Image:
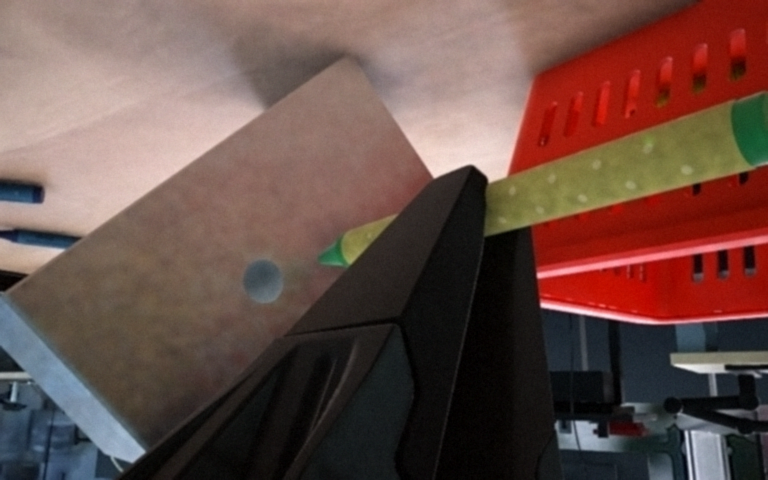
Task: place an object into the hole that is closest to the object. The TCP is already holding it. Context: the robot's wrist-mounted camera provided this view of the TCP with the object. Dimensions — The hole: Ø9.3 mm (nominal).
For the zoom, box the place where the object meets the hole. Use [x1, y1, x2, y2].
[190, 170, 390, 370]
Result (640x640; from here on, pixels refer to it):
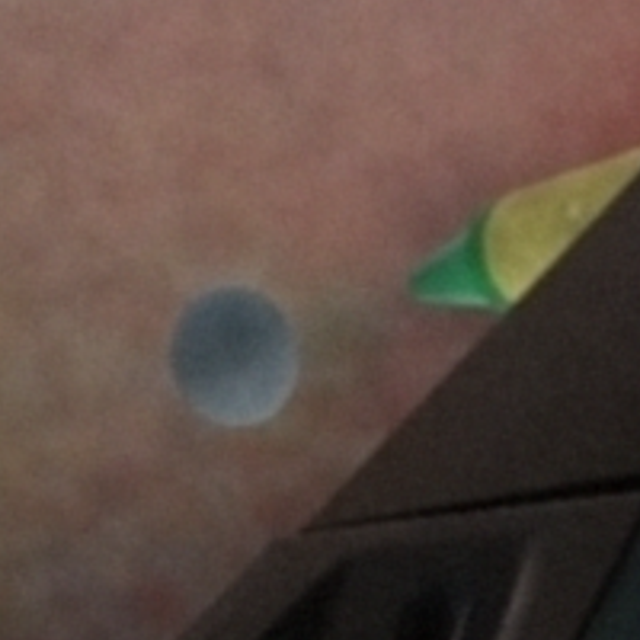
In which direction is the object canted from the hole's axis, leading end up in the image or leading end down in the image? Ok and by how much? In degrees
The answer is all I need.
0°
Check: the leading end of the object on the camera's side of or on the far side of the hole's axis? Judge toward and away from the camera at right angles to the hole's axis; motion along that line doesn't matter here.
far side
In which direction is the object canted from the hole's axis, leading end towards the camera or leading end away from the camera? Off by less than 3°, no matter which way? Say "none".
none
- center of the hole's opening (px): [235, 356]
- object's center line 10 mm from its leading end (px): [500, 261]
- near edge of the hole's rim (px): [173, 375]
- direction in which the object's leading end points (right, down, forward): [-0.61, 0.18, 0.77]
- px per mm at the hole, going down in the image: 15.1
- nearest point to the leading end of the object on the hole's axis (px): [260, 348]
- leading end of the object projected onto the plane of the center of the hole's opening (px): [392, 293]
